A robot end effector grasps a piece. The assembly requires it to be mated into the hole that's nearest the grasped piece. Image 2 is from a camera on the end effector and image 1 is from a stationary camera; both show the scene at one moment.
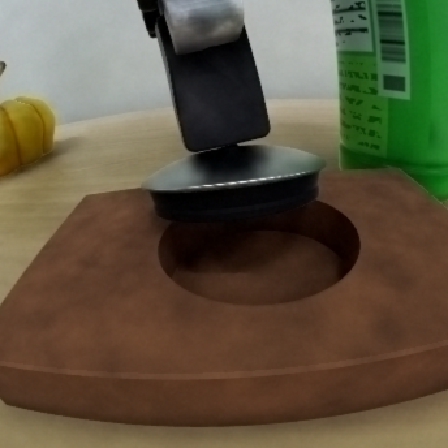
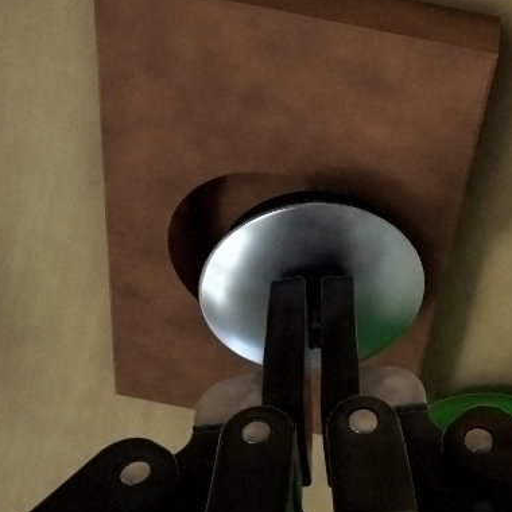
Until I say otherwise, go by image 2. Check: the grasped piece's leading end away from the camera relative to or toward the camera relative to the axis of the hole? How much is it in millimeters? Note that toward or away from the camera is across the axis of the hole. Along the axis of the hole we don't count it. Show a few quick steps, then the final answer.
Image 2: leading end at (313, 269), hole at (272, 260)
Image 1: leading end at (236, 198), hole at (258, 233)
Let g be the gap along the axis, d the offset away from image 2's camera, and s the offset to the right in image 2
s ≈ 9.9 mm
In image 2 it looks -1.4 mm out along the axis: 0.69 g + 0.72 d - 0.03 s = -1.4
In image 1 it looks -5.5 mm across the axis (right is positive): 0.99 d + 0.11 s = -5.5
Solving: g = 5.3 mm, d = -6.7 mm
Answer: toward, 6.7 mm
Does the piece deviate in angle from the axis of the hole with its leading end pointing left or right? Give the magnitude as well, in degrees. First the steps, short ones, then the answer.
Leading end at (313, 269)
20 mm back along its center line: (314, 331)
If it were straight, that would be at (292, 330)
The difference has a component of 20.4 px right
At about 4.66 px/mm, that's 20.4 / 4.66 = 4.4 mm
Its tail end leans asin(4.4 / 20) = 13° that way, so its leading end points left
Answer: left, 13°
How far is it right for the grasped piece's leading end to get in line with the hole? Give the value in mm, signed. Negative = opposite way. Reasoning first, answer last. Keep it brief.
Leading end at (313, 269), hole at (272, 260)
Gap along the axis ≈ 5.4 mm
Pushed straight in, it lands at (318, 254)
Its miss has a component of 40.8 px right
Scale that way ≈ 4.13 px/mm
Offset = 40.8 / 4.13 = 9.9 mm
Answer: -9.9
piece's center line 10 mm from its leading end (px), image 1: (232, 163)
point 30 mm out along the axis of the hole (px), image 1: (250, 116)
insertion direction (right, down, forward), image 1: [0.12, 0.85, 0.52]
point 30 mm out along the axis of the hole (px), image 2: (235, 352)
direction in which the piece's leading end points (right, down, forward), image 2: [-0.13, -0.52, 0.84]
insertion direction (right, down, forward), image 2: [0.10, -0.52, 0.85]
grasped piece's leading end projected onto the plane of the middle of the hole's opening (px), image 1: (238, 215)
